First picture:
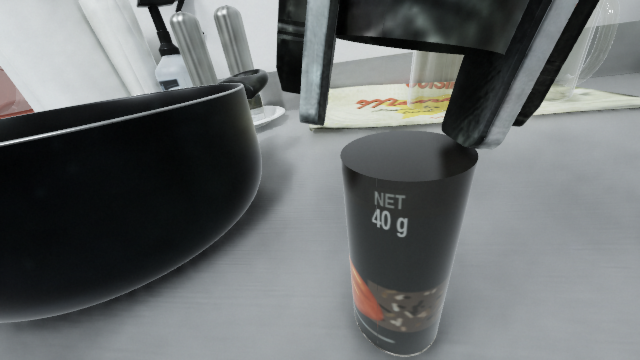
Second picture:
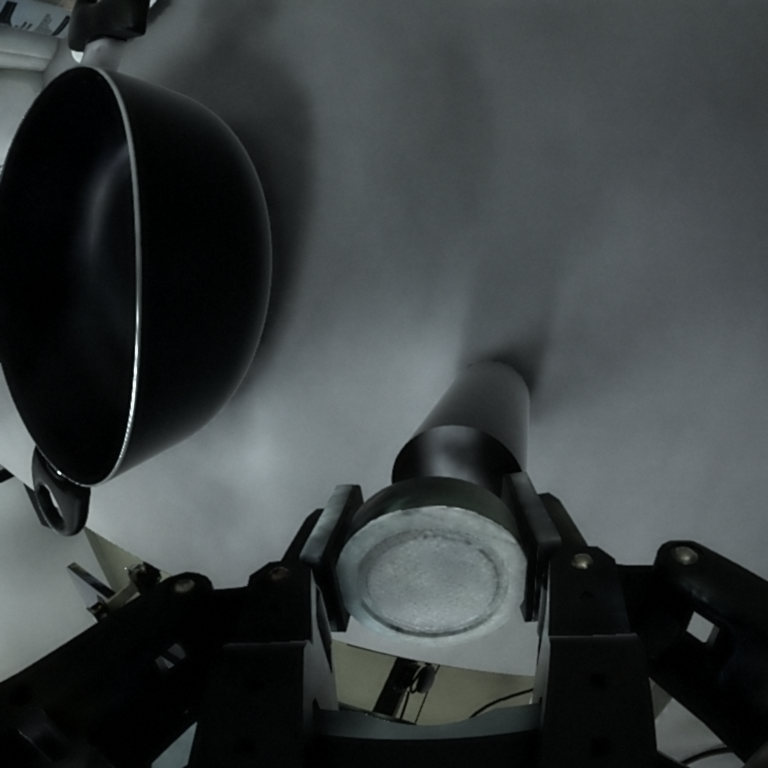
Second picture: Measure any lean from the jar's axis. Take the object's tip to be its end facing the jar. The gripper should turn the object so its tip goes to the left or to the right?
So the tip goes to the right.
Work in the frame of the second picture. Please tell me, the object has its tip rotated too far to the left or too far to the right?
Too far to the left.
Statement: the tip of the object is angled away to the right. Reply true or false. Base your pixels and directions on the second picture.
false
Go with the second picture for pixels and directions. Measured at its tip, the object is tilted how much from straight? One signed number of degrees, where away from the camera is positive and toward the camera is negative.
+5°
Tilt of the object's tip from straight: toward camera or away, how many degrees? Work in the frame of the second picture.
Away, 5°
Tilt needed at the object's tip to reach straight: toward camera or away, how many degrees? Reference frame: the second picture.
Toward, 5°
